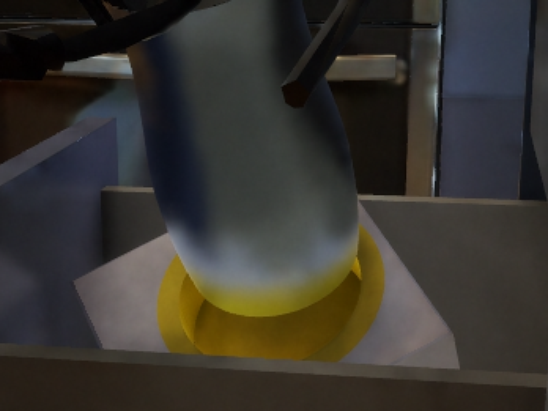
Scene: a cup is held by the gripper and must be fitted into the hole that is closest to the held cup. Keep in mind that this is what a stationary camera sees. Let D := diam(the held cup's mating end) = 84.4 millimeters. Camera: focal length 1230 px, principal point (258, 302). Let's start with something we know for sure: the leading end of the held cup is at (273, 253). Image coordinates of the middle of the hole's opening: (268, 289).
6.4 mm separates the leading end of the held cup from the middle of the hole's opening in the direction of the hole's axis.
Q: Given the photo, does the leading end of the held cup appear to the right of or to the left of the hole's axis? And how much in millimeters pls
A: 8 mm right
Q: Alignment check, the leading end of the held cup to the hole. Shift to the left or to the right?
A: Left
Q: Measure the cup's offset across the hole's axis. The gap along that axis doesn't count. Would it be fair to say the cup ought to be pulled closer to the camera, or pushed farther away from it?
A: pulled
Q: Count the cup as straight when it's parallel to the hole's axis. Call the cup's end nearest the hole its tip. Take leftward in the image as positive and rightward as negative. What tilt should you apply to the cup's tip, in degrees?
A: -4°
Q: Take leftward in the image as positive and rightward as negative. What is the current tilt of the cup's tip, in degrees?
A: 4°
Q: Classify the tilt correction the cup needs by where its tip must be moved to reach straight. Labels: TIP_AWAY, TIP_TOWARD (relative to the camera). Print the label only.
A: TIP_AWAY
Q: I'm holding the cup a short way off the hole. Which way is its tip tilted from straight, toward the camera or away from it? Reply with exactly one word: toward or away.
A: toward
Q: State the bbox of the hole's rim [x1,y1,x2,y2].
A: [179, 216, 361, 369]
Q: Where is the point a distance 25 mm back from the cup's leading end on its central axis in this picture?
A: (263, 213)
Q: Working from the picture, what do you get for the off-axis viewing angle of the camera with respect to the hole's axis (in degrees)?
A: 38
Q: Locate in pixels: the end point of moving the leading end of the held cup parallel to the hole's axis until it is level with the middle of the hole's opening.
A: (276, 261)
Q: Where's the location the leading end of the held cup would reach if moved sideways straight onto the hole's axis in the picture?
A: (265, 281)
